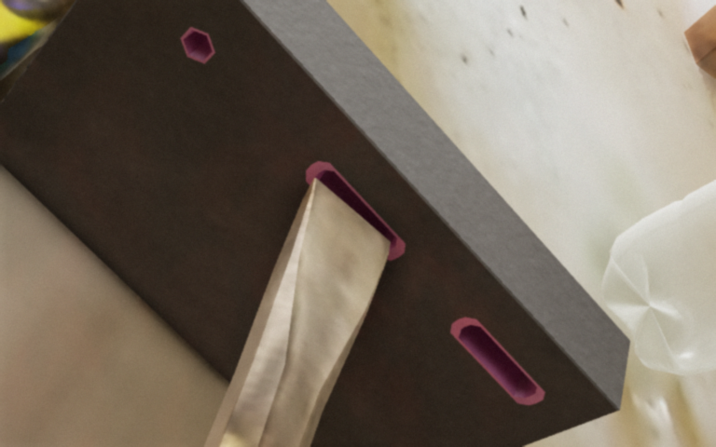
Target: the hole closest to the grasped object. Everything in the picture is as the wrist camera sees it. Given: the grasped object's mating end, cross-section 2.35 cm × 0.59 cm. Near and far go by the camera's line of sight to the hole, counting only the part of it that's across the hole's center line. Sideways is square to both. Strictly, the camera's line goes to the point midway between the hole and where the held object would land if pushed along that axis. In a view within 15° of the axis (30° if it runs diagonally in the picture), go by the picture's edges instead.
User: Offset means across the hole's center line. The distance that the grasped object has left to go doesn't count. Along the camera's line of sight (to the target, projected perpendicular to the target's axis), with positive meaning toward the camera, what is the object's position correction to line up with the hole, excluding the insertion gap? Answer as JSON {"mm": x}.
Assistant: {"mm": -3}

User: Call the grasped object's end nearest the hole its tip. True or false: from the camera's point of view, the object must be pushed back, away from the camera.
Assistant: True

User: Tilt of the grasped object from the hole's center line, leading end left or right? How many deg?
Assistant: left, 8°

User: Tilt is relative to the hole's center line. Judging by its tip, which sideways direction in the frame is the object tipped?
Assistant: Left

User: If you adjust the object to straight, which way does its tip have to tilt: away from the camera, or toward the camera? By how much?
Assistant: Away from the camera, 3 degrees

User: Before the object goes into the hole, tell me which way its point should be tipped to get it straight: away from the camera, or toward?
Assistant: Away

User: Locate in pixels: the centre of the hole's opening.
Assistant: (355, 211)

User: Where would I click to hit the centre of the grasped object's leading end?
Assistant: (352, 211)

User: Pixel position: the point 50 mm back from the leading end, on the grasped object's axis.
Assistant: (284, 382)

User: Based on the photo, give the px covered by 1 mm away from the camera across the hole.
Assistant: 3.3

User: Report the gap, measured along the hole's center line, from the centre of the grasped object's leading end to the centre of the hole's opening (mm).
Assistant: 4 mm

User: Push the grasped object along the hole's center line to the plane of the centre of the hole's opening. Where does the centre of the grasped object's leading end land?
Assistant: (358, 202)
